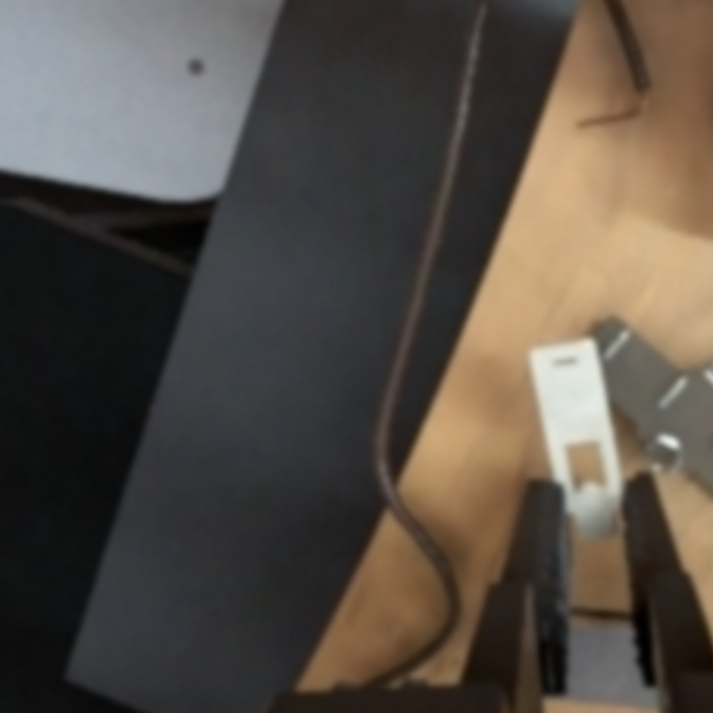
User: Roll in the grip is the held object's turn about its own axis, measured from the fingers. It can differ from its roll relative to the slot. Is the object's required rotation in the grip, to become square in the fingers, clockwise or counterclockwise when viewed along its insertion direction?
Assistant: Counterclockwise
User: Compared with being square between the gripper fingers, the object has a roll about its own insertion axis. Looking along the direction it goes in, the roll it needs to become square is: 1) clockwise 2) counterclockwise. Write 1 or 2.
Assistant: 2
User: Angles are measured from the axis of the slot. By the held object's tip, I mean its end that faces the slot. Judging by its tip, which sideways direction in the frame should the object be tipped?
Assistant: Left
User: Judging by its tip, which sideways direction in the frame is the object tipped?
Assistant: Right
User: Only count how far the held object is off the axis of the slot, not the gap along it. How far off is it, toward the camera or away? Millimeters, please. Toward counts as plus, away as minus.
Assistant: -5.5 mm
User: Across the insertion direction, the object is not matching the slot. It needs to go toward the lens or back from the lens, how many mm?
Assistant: Toward the lens, 5.5 mm.
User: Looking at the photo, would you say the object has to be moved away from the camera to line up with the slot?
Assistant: No
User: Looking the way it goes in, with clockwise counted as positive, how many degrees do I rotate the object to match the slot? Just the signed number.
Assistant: -7
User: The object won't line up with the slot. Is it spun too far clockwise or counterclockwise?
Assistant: It's spun 7° too far clockwise.
